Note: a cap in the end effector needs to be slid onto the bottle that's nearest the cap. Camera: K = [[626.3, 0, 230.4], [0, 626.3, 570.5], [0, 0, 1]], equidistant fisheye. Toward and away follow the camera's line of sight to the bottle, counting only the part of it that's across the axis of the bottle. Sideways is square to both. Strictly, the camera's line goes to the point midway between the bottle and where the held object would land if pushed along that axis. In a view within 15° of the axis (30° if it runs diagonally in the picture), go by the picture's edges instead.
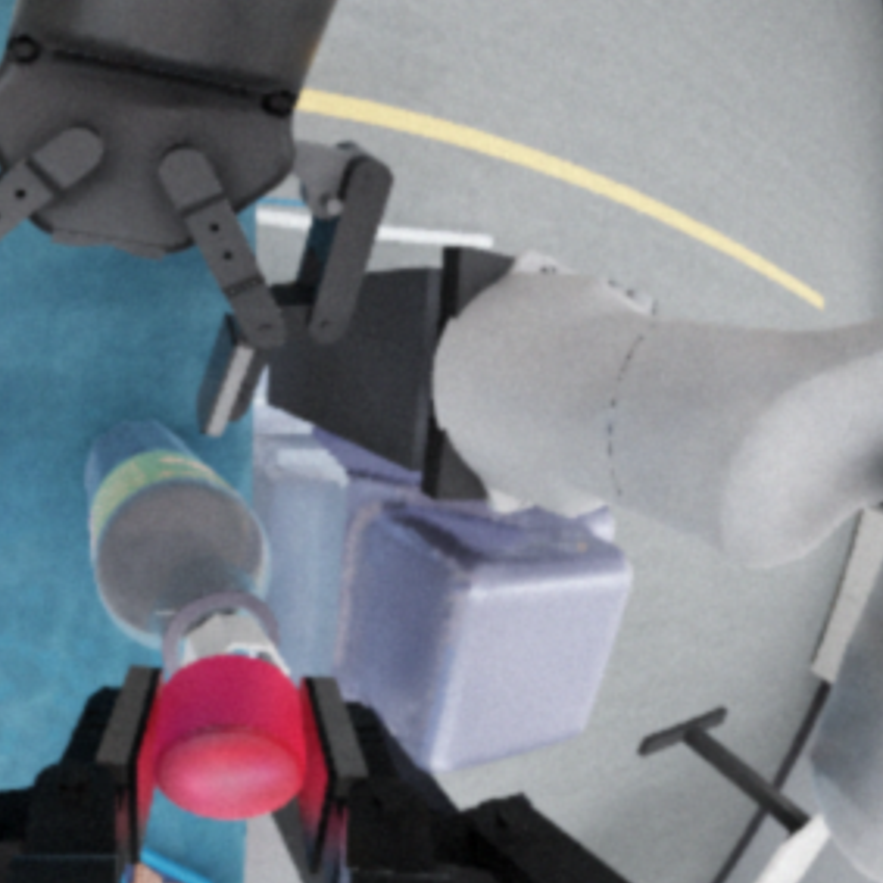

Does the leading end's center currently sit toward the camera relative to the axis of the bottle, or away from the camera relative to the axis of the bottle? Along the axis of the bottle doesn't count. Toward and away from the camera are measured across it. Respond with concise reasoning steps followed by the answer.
Leading end at [230, 708], bottle at [241, 685]
Gap along the axis ≈ 17.7 mm
Pushed straight on, it lands at [211, 666]
Its miss has a component of 30.2 px toward the camera
Scale that way ≈ 3.41 px/mm
Offset = 30.2 / 3.41 = 8.9 mm
Answer: Toward
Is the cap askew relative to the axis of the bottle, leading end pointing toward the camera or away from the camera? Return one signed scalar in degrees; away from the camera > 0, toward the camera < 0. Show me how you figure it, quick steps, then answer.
Leading end at [230, 708]
10 mm back along its center line: [229, 743]
If it were straight, that would be at [242, 736]
The difference has a component of 2.0 px away from the camera
At about 3.77 px/mm, that's 2.0 / 3.77 = 0.5 mm
Its back end leans asin(0.5 / 10) = 3° that way, so its leading end points toward the camera
Answer: -3
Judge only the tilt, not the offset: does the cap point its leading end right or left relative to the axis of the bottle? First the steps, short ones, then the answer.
Leading end at [230, 708]
10 mm back along its center line: [229, 743]
If it were straight, that would be at [242, 736]
The difference has a component of 14.7 px left
At about 5.02 px/mm, that's 14.7 / 5.02 = 2.9 mm
Its back end leans asin(2.9 / 10) = 17° that way, so its leading end points right
Answer: Right
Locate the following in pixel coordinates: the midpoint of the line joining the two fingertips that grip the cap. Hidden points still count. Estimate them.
[229, 726]
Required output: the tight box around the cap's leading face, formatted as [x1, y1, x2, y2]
[159, 654, 300, 754]
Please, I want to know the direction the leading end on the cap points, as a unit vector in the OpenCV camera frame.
[0.01, -0.53, 0.85]
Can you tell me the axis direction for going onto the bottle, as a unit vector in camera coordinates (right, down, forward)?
[-0.25, -0.38, 0.89]
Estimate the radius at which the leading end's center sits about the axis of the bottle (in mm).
10.0 mm
